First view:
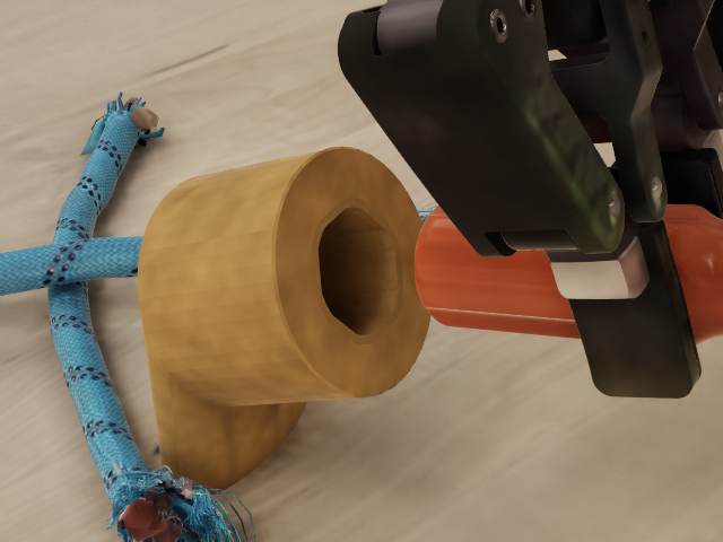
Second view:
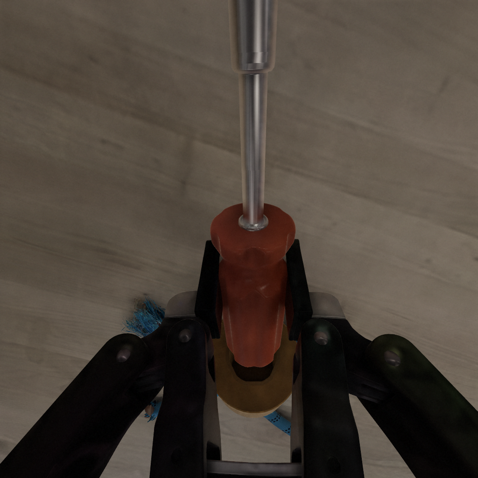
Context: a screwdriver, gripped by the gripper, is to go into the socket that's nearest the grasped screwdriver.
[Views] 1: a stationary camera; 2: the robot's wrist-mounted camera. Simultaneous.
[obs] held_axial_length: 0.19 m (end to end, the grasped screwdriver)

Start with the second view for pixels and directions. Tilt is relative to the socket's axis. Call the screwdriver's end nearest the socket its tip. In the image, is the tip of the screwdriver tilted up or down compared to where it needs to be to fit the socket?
down
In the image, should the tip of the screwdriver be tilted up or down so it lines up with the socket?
up
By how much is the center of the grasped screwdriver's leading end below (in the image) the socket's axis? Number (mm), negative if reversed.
-0.1
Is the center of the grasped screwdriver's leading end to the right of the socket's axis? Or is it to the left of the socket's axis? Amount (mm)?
right, 0.1 mm
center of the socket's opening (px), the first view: (359, 270)
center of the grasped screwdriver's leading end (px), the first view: (438, 260)
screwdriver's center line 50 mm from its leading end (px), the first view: (645, 274)
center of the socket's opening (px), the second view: (252, 355)
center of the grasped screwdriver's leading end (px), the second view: (253, 344)
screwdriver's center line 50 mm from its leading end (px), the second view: (253, 287)
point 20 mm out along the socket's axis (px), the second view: (253, 346)
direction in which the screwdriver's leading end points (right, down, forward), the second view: [0.04, 0.77, 0.63]
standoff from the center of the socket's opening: 23.6 mm
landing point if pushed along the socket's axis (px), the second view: (253, 354)
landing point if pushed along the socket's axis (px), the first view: (359, 271)
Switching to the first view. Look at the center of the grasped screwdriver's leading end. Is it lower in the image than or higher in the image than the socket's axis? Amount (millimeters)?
lower, 0.2 mm
